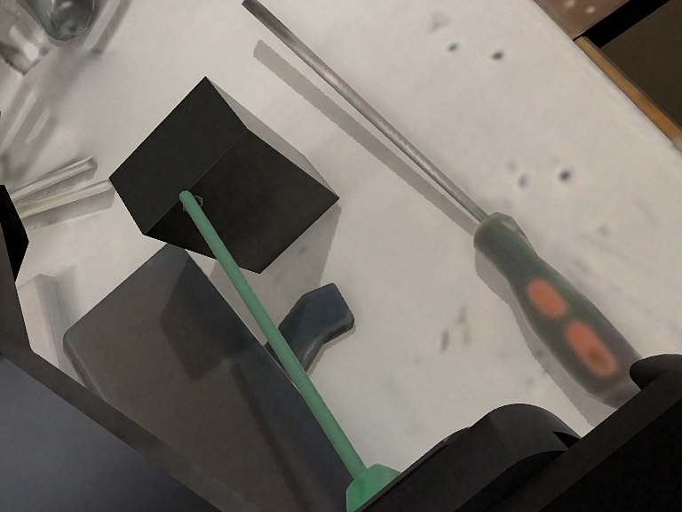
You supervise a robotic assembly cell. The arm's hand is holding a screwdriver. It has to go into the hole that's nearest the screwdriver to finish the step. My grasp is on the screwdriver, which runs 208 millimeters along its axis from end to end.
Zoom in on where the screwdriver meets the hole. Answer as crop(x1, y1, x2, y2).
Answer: crop(130, 170, 230, 270)
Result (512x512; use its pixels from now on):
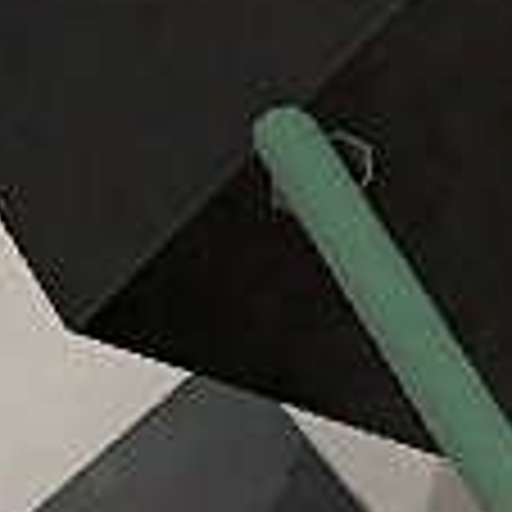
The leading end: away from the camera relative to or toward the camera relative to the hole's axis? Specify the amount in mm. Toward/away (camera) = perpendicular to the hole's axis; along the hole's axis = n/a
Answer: toward, 10 mm
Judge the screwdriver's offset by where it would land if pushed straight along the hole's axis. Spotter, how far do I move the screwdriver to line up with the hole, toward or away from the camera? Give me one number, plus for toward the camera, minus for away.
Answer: -10 mm
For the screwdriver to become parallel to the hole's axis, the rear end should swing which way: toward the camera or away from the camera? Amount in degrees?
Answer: away, 11°
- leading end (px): (284, 132)
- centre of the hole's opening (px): (323, 175)
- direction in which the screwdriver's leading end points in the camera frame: [-0.52, -0.64, 0.57]
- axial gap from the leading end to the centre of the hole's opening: 2 mm
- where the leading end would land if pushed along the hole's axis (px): (271, 112)
